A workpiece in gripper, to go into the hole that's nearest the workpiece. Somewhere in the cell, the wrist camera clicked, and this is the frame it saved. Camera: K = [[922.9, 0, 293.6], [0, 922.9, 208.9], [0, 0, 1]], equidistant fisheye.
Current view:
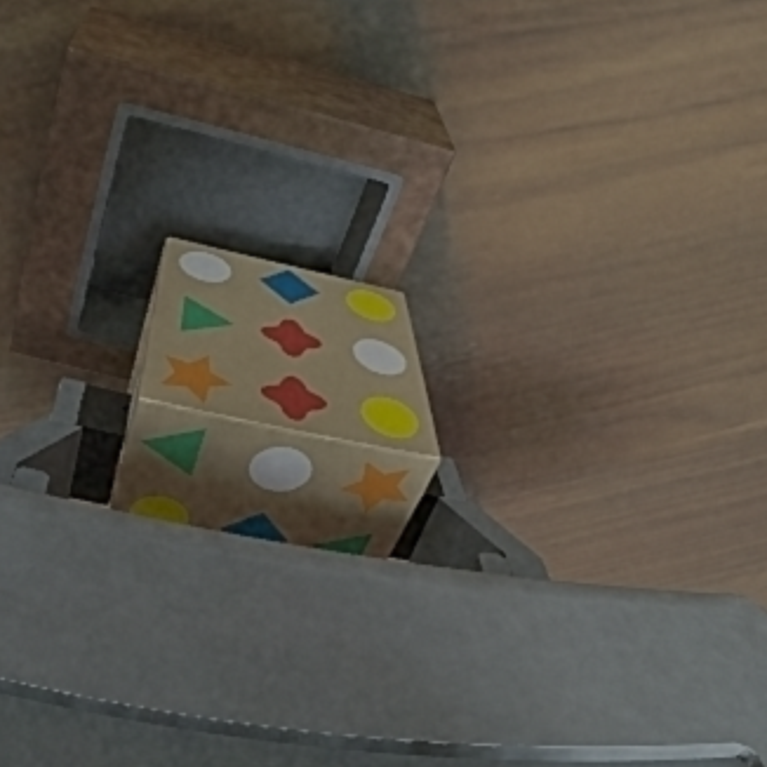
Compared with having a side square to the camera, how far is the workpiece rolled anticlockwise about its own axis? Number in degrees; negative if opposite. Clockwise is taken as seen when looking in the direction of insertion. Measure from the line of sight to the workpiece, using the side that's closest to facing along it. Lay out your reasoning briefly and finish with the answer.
Across its leading end, its midline runs from (141, 333) to (365, 382)
Square to the camera, that would run from (139, 356) to (371, 360)
So it's rolled about 15° clockwise
Answer: -15
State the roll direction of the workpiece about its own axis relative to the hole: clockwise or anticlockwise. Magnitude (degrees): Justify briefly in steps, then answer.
Across its leading end, its midline runs from (141, 333) to (365, 382)
Matched to the hole, that would run from (142, 331) to (365, 384)
So it's rolled about 1° anticlockwise
Answer: anticlockwise, 1 degree
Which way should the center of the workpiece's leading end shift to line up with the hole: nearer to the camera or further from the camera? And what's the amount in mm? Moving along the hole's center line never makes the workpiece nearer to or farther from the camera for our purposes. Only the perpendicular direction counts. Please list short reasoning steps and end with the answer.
Leading end at (255, 359), hole at (225, 261)
Gap along the axis ≈ 1.8 mm
Pushed straight in, it lands at (255, 354)
Its miss has a component of 92.1 px further from the camera
Scale that way ≈ 3.61 px/mm
Offset = 92.1 / 3.61 = 25.5 mm
Answer: nearer, 25.5 mm
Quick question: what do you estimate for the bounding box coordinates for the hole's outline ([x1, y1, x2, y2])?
[76, 114, 391, 383]
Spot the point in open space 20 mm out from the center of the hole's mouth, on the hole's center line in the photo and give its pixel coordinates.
(222, 315)
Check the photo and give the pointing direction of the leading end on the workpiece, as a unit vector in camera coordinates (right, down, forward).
[-0.03, -0.47, 0.88]
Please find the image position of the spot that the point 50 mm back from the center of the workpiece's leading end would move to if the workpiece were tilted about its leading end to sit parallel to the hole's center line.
(256, 522)
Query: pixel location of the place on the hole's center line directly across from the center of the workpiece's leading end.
(225, 265)
